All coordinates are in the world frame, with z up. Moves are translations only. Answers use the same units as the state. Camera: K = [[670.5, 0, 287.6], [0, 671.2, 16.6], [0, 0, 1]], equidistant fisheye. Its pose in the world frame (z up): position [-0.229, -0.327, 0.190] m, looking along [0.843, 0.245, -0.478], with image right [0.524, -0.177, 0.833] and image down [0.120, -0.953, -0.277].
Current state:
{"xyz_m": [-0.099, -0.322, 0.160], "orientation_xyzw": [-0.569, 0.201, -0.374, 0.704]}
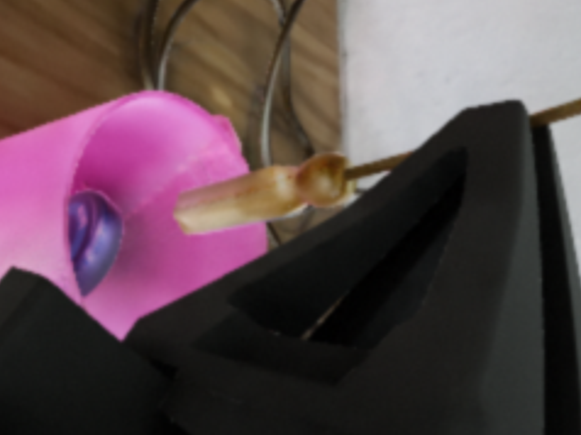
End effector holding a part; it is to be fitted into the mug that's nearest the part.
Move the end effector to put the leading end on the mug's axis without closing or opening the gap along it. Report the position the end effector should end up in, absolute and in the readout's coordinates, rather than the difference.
[-0.099, -0.328, 0.160]
